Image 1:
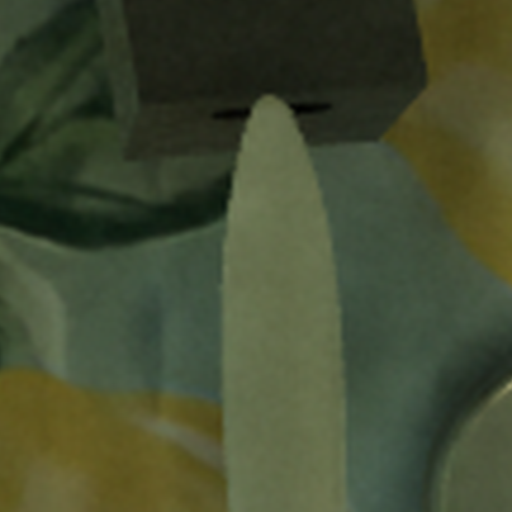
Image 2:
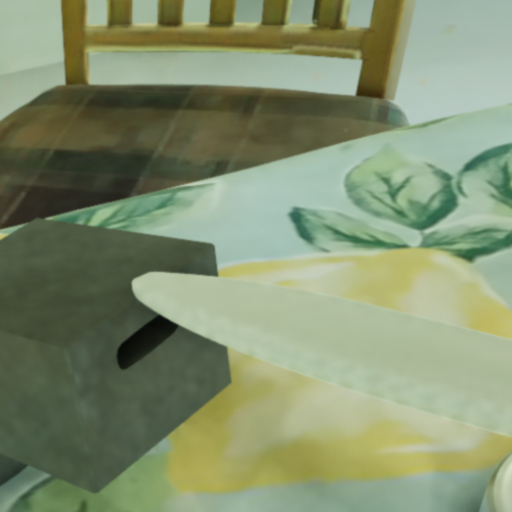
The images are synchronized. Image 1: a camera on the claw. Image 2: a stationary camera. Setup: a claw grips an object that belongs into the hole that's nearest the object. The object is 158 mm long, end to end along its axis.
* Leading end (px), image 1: [269, 95]
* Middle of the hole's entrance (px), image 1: [270, 111]
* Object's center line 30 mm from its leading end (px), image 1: [283, 381]
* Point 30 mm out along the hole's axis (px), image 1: [311, 379]
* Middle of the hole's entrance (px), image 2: [148, 337]
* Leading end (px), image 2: [135, 282]
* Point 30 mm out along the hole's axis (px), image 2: [368, 392]
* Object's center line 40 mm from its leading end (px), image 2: [445, 371]
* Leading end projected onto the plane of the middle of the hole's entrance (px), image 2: [128, 280]
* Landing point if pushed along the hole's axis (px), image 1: [267, 86]

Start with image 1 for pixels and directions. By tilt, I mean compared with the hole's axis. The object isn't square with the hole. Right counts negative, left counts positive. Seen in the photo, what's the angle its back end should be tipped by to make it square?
-5.6°

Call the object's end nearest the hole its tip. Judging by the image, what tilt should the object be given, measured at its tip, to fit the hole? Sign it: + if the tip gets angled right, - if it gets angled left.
-5.6°

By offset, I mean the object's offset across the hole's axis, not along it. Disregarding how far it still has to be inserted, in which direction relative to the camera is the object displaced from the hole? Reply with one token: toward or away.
toward

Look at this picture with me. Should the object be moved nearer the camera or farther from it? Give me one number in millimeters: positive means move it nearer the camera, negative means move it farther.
-9.9 mm
